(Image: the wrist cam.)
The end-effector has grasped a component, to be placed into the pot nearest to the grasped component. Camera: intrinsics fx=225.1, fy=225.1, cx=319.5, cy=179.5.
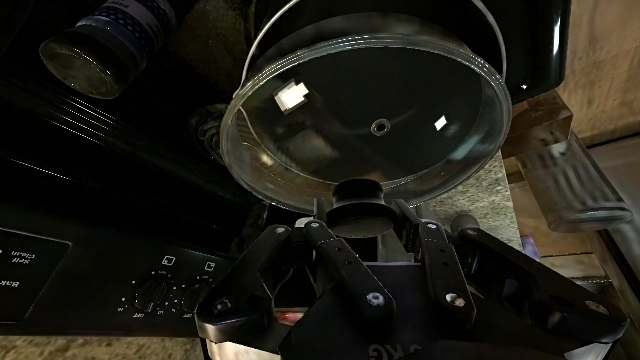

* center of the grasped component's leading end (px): x=352, y=140
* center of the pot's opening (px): x=361, y=123
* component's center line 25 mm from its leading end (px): x=354, y=164
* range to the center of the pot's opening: 20.5 cm
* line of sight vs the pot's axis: 44°
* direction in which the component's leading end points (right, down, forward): [0.00, -0.86, 0.51]
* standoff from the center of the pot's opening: 12 mm
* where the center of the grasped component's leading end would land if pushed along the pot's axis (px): x=352, y=130
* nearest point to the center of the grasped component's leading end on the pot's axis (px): x=361, y=133
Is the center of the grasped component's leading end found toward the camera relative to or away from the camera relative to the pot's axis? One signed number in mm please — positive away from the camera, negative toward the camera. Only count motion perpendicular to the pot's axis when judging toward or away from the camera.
8
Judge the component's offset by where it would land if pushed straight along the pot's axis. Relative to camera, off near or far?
Far
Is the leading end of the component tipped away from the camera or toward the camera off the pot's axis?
toward
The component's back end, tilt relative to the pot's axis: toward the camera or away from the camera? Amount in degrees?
2° away
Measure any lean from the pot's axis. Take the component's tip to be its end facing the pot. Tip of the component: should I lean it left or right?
Right.
